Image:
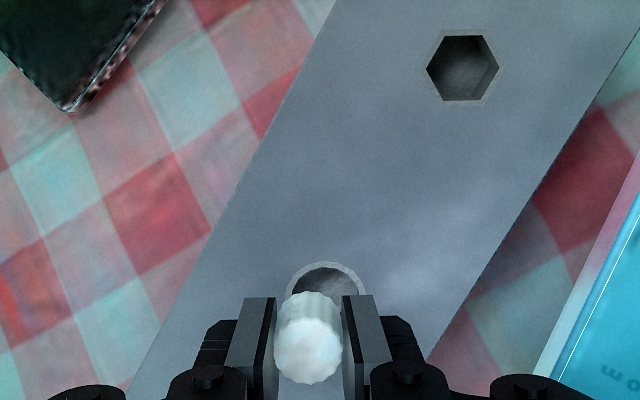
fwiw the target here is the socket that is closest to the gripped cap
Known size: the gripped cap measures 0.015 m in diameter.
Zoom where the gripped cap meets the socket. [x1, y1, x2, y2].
[220, 230, 390, 400]
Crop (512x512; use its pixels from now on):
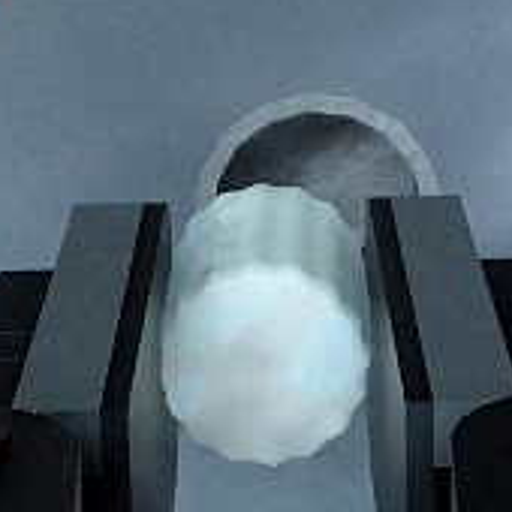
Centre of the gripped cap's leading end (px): [268, 276]
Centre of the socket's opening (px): [317, 210]
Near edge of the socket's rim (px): [322, 111]
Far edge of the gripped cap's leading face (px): [265, 370]
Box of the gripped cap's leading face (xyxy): [169, 180, 368, 370]
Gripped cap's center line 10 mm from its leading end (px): [266, 323]
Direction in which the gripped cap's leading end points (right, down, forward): [0.00, -0.16, 0.99]
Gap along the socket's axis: 14.3 mm
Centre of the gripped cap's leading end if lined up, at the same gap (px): [316, 280]
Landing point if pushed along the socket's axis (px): [273, 206]
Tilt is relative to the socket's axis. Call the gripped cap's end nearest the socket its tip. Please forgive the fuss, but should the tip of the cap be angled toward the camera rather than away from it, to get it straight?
Yes
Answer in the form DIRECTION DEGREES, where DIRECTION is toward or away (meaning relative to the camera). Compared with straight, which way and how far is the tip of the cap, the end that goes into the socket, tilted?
away 4.2
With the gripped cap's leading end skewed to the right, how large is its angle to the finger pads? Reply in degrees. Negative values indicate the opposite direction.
1.0
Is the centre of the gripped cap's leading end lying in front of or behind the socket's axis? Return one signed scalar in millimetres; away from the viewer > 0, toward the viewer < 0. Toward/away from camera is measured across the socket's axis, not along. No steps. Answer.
-0.2
